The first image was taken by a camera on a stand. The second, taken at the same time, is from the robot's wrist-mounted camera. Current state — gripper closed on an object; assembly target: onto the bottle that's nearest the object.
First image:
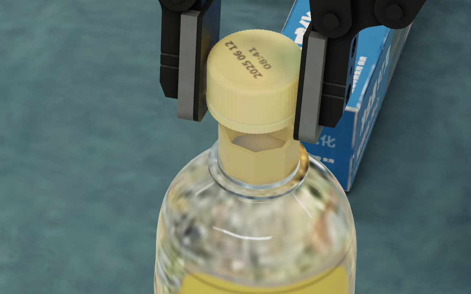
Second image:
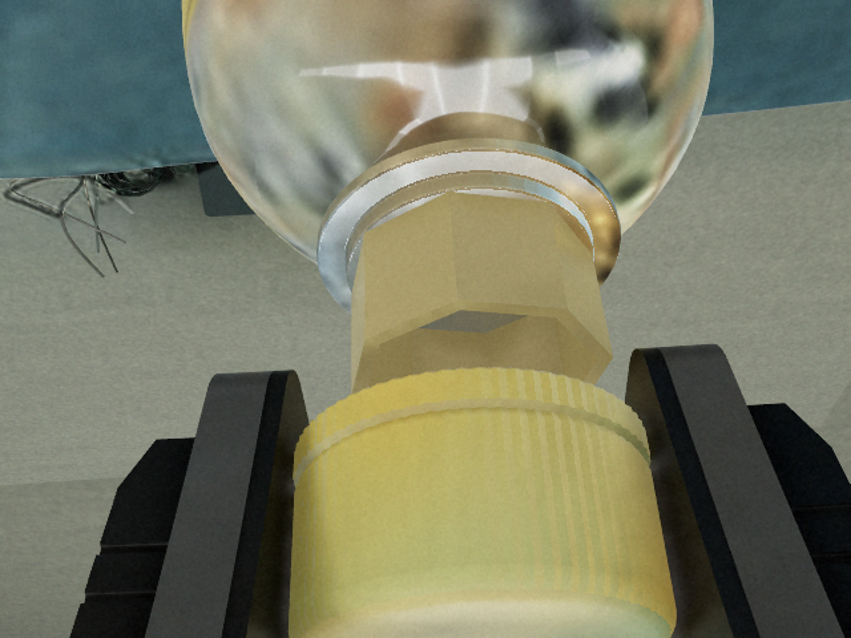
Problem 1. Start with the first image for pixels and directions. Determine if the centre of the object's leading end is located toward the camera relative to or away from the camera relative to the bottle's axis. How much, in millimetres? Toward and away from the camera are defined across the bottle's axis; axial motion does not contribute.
2 mm away
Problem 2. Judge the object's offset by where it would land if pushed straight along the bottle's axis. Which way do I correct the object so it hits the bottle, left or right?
right
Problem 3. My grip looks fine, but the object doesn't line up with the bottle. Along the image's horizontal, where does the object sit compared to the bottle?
To the left of it.
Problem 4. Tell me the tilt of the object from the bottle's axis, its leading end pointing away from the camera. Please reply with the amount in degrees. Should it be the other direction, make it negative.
-0.1
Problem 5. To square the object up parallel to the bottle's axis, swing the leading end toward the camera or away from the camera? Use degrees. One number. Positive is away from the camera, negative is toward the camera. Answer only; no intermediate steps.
0.1
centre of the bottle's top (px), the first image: [259, 127]
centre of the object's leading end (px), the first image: [256, 100]
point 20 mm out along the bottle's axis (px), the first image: [260, 79]
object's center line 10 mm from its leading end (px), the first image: [256, 75]
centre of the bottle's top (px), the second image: [479, 376]
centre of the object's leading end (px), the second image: [469, 458]
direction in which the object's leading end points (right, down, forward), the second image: [-0.03, -0.81, 0.58]
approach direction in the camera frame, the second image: [-0.04, -0.81, 0.58]
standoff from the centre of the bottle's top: 9 mm
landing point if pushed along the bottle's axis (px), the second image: [462, 368]
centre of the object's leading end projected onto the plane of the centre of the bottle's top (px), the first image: [255, 122]
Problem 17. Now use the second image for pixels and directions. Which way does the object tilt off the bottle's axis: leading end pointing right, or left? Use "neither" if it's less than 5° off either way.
neither
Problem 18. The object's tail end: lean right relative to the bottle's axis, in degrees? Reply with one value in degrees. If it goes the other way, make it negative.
-0.7
